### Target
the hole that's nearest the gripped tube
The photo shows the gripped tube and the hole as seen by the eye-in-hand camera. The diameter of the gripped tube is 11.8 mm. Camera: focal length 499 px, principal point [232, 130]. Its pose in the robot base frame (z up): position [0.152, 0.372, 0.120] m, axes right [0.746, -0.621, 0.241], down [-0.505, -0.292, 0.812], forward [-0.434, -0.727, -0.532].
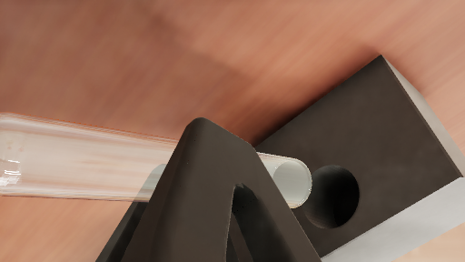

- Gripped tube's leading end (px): [290, 183]
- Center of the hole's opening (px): [329, 196]
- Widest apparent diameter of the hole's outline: 65 px
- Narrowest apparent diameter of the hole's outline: 57 px
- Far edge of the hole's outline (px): [303, 186]
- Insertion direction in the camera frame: [0.62, 0.29, 0.73]
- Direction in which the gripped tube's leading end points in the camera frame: [0.64, 0.14, 0.75]
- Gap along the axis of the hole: 15.4 mm
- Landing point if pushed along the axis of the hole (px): [322, 196]
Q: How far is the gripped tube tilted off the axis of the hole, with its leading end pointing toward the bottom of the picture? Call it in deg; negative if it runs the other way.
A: -9
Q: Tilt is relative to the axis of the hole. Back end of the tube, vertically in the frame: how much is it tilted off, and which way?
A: 9°, down
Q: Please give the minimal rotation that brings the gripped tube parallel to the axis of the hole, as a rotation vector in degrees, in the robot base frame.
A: [-8, 0, -5]
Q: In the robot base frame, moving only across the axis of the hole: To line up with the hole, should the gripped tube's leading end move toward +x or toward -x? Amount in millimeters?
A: +x, 1.7 mm
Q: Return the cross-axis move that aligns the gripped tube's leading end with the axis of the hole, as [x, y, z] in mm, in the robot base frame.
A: [1.7, 0.0, 0.9]
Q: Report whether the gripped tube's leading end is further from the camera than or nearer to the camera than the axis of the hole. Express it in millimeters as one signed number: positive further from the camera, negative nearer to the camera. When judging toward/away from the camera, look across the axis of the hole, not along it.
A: 1.9
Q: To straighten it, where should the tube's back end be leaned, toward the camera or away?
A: It should be leaned away from the camera.
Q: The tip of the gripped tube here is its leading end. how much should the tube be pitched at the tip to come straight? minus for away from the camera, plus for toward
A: +2°
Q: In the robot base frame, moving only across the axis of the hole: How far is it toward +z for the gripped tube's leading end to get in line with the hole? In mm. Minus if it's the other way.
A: 0.9
